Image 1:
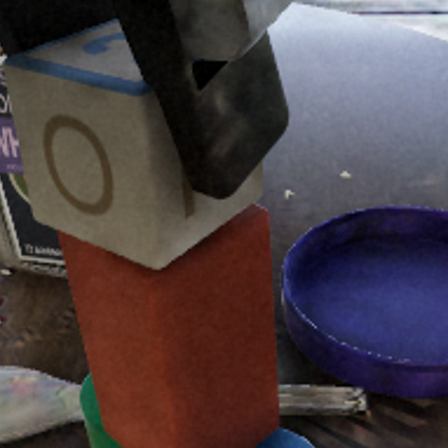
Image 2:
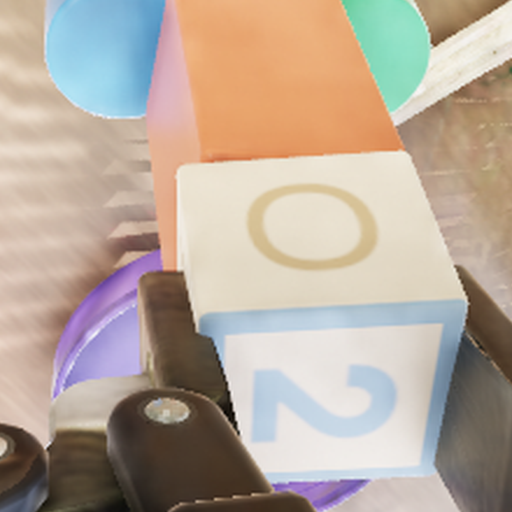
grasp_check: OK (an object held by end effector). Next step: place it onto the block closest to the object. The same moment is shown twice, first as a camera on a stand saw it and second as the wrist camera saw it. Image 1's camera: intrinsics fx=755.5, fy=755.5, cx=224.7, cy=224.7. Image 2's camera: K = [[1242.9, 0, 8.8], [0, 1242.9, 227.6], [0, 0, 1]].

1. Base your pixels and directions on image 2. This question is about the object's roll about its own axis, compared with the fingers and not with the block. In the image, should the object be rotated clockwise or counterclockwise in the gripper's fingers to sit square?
clockwise
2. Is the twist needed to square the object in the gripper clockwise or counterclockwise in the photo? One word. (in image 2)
clockwise
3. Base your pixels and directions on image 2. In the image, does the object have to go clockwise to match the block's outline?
Yes.
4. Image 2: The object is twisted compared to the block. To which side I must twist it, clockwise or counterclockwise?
Clockwise
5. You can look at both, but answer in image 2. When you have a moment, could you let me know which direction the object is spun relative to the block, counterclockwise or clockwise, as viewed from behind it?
Counterclockwise
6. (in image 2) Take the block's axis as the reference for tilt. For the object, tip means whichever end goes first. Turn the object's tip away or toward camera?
away
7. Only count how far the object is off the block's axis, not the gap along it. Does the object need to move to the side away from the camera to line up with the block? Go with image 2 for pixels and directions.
Yes
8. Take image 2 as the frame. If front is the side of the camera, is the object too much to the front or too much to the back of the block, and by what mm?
Too much to the front, 3 mm.
